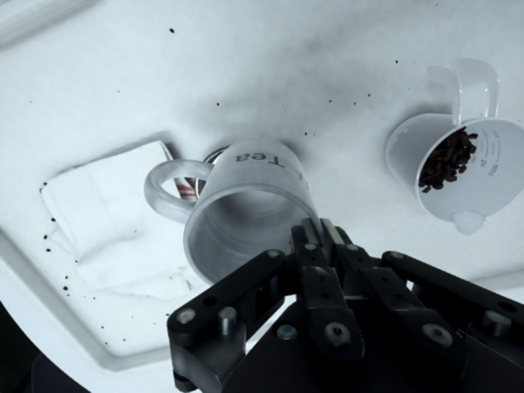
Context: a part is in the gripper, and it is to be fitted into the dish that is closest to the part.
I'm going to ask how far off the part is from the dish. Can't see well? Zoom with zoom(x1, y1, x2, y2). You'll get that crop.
zoom(120, 60, 360, 300)
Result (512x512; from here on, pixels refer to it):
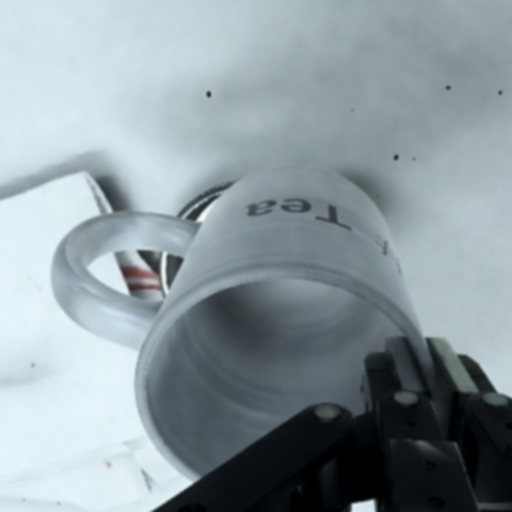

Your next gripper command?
Swing the part's rear end 3° toward the viewer, pivoting on its leading end. Move the part 0.0133 m to the left and 0.0243 m away from the viewer. Then push it straight in.

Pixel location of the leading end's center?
(294, 260)

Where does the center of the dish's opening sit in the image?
(260, 281)

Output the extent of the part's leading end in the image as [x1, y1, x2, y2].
[198, 164, 391, 341]

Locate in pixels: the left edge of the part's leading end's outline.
(198, 241)

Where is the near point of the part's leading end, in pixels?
(315, 166)

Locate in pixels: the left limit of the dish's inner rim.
(166, 262)

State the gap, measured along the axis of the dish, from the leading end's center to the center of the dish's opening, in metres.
0.0259 m

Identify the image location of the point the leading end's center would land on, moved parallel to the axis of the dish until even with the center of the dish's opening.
(297, 239)
